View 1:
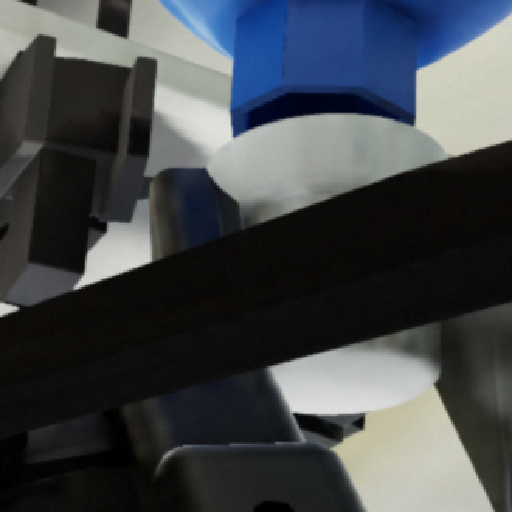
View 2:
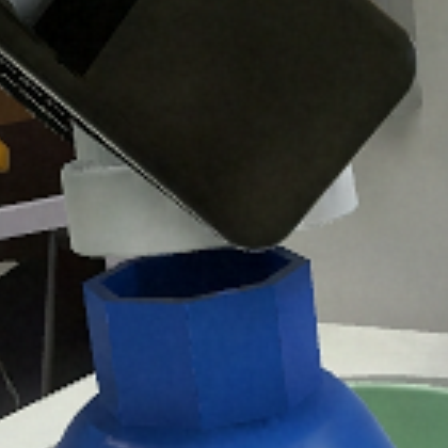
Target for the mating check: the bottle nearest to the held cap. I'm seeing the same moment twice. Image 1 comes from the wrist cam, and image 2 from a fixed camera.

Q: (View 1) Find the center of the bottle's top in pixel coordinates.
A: [322, 131]

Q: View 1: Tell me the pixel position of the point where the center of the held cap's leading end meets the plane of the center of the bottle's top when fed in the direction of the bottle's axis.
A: [326, 142]

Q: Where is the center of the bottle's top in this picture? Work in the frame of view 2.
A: [194, 271]

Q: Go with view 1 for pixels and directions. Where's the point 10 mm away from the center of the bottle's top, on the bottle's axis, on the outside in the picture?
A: [318, 218]

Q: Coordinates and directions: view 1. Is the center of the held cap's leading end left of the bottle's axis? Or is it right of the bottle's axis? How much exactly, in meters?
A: 0.001 m right

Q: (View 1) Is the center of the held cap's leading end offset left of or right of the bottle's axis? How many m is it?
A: 0.001 m right

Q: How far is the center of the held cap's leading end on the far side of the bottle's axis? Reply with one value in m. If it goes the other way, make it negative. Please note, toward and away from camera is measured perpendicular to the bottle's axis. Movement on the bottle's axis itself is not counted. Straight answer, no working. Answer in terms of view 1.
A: 0.002

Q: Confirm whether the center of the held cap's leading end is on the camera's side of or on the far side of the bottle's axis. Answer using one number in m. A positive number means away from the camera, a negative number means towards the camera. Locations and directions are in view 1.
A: 0.002

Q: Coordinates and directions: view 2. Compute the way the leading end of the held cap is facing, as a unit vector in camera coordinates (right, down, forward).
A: [0.17, 0.97, 0.15]

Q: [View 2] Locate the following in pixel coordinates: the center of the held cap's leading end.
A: [214, 231]

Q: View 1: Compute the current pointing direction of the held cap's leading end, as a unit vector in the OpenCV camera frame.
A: [-0.01, -0.88, 0.47]

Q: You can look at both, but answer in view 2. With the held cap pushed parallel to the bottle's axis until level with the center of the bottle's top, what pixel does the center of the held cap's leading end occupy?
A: [218, 265]

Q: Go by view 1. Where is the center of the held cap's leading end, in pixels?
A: [325, 169]

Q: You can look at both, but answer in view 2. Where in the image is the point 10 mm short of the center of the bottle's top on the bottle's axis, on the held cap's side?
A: [180, 160]

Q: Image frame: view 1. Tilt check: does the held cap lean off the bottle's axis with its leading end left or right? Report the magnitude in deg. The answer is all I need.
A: 6° left

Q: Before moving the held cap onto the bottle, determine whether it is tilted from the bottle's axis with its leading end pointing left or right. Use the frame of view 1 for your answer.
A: Left

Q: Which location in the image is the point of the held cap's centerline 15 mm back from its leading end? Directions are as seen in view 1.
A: [337, 303]

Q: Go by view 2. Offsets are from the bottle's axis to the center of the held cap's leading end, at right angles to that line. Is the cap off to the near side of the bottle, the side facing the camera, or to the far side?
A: far

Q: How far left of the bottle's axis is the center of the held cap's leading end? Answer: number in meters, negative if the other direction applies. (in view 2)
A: -0.002
